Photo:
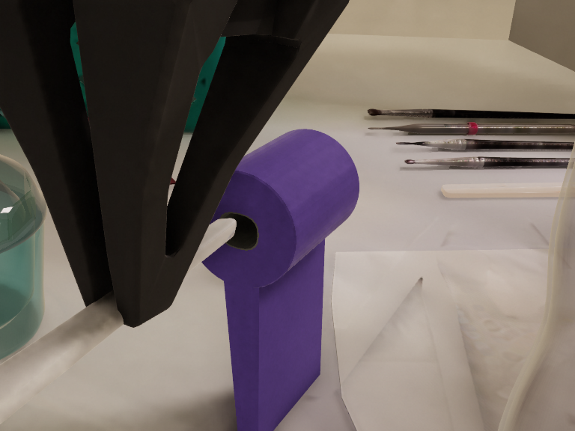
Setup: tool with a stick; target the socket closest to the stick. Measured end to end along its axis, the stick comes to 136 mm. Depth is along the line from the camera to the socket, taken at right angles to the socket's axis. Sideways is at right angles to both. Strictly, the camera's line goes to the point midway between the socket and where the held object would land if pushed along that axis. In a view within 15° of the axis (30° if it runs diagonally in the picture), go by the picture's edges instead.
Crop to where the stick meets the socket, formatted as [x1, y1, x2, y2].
[180, 160, 300, 280]
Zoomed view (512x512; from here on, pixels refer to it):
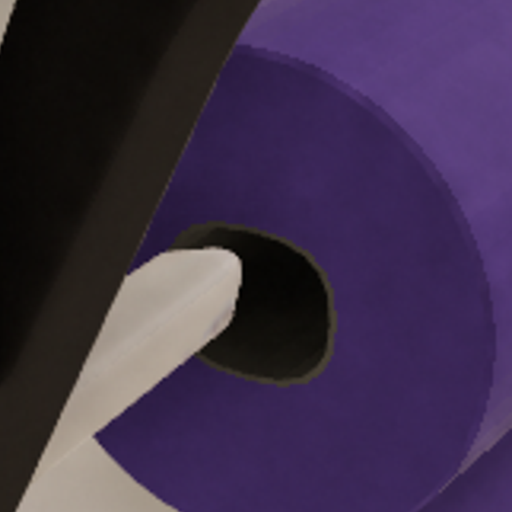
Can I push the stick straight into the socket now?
No. Shift the stick 2.6 mm toward the bottom of the picture and 6.9 mm further from the camera. Then push it straight in.
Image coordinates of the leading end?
(223, 268)
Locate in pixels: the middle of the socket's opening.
(249, 304)
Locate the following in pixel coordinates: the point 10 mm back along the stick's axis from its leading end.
(136, 332)
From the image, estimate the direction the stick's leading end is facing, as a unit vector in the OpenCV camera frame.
[0.43, -0.35, 0.83]
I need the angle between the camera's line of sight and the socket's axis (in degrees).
36°
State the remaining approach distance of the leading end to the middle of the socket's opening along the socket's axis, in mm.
9.7 mm
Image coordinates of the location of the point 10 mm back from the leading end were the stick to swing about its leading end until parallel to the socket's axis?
(137, 327)
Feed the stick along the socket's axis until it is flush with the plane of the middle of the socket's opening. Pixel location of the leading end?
(300, 215)
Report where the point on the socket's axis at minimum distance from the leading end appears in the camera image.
(171, 359)
